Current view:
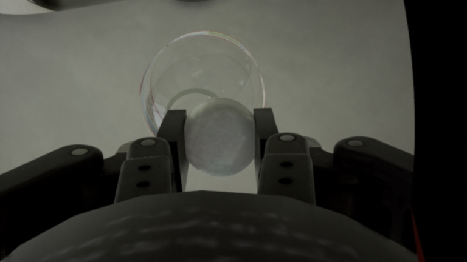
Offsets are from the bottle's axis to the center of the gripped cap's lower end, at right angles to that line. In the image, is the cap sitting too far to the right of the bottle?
Yes
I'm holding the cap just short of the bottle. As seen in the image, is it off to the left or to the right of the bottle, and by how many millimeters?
To the right, 10.7 mm
